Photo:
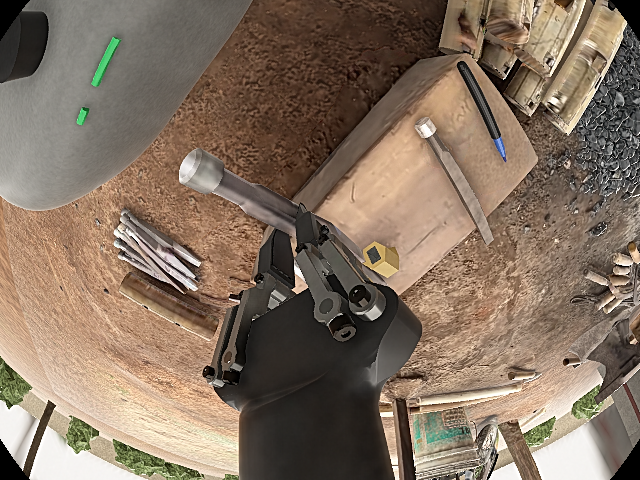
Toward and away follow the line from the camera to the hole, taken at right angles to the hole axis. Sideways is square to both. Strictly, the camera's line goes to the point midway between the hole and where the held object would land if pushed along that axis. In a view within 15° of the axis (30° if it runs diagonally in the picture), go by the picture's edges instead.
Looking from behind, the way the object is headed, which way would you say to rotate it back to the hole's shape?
Counterclockwise.
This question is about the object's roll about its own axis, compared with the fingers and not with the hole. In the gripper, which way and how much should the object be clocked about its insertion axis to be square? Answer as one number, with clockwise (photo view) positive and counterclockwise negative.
-9°
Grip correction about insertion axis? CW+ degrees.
-9°
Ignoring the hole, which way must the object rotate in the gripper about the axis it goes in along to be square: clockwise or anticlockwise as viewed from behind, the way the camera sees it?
anticlockwise
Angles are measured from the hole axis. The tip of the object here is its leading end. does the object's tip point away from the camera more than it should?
yes
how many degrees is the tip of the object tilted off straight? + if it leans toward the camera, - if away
-11°
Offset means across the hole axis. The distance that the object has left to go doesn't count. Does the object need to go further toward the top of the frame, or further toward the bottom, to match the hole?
Further toward the top
